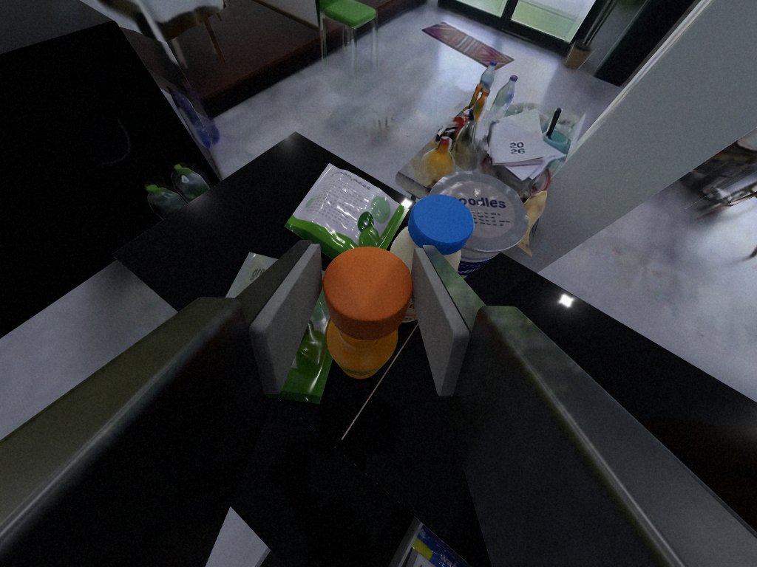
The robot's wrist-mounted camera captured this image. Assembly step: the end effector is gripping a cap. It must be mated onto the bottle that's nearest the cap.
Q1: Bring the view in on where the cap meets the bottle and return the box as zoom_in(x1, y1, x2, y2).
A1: zoom_in(320, 250, 450, 380)
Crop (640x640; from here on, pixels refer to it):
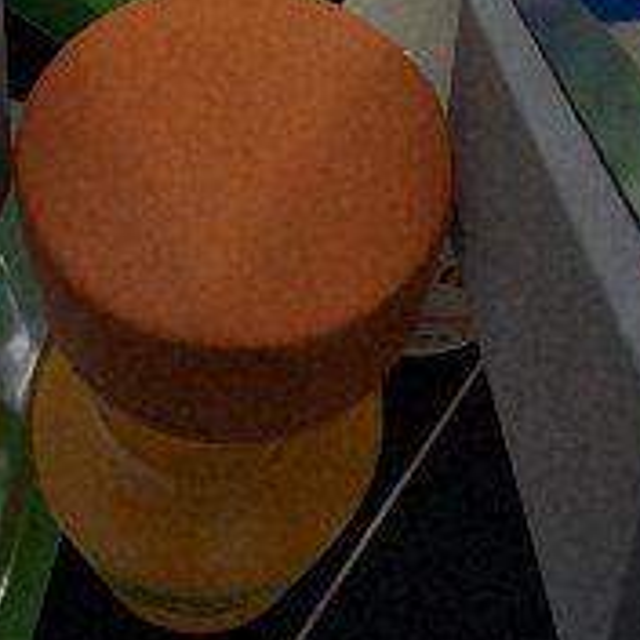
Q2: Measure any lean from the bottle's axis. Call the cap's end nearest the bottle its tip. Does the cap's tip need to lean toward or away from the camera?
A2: It needs to lean away from the camera.
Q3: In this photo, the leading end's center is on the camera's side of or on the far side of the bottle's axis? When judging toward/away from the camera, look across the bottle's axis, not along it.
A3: Camera's side
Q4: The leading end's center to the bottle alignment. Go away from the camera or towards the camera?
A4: Away
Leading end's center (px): [233, 258]
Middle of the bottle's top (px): [210, 326]
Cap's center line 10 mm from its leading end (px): [235, 198]
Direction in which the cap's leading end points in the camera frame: [-0.06, 0.53, 0.84]
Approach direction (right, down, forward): [-0.07, 0.41, 0.91]
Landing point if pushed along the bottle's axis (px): [225, 344]
